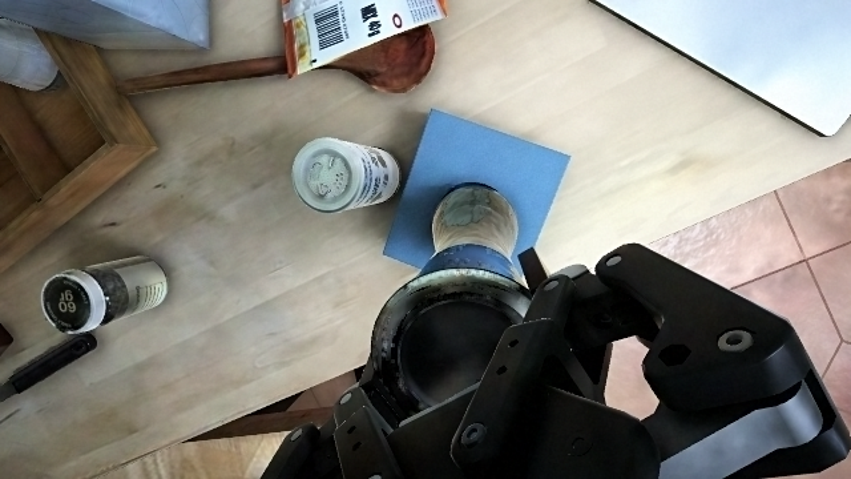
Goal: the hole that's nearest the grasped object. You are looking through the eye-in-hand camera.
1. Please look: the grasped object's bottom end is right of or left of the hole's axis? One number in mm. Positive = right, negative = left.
3.4
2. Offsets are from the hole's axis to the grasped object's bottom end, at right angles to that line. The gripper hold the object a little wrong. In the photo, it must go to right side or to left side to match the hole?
Left side
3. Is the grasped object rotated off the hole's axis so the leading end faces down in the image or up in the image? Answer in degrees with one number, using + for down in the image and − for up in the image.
-7
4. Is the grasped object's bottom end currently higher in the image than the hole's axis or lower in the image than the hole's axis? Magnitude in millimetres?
lower, 1.5 mm
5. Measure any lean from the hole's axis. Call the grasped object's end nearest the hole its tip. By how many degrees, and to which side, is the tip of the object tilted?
3° to the left
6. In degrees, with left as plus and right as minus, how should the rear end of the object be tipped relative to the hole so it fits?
+3°
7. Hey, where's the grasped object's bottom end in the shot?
(474, 227)
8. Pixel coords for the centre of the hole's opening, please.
(471, 224)
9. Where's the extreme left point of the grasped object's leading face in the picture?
(432, 227)
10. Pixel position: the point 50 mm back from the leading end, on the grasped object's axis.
(474, 246)
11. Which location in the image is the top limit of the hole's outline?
(471, 181)
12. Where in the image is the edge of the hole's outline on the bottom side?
(470, 265)
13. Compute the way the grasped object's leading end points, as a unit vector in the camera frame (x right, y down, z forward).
[0.11, -0.26, 0.96]
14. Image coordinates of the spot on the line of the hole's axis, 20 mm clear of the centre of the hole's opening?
(469, 226)
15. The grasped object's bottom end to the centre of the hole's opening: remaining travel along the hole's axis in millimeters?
Can't tell exactly from nearly end-on: about 0 to 16 mm. A look from the side would settle it.
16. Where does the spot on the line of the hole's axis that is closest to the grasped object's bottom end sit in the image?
(470, 225)
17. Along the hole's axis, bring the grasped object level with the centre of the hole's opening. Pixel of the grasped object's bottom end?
(475, 226)
